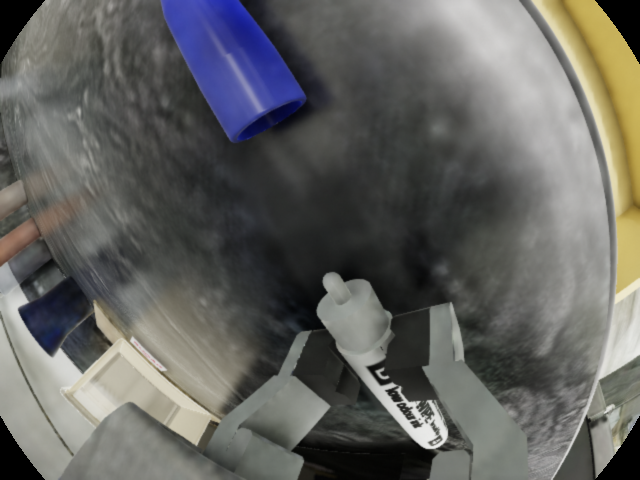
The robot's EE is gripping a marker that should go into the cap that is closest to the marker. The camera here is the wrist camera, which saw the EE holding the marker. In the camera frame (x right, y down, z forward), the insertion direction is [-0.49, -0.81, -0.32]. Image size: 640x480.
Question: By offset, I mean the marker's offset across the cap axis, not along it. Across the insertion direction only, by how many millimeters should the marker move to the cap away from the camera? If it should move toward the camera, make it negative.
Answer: +5 mm
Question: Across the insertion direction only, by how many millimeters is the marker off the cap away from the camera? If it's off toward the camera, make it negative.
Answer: -5 mm
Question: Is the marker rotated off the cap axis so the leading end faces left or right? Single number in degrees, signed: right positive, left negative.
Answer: 0
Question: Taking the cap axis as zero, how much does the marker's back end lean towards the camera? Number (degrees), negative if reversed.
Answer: 1
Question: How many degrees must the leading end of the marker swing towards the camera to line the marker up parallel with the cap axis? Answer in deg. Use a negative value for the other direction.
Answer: 1
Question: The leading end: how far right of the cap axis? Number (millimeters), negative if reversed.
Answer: -6
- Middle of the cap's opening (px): [269, 120]
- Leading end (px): [327, 274]
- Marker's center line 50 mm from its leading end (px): [402, 389]
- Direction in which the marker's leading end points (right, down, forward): [-0.50, -0.82, -0.29]
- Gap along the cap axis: 34 mm
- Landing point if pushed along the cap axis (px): [240, 132]
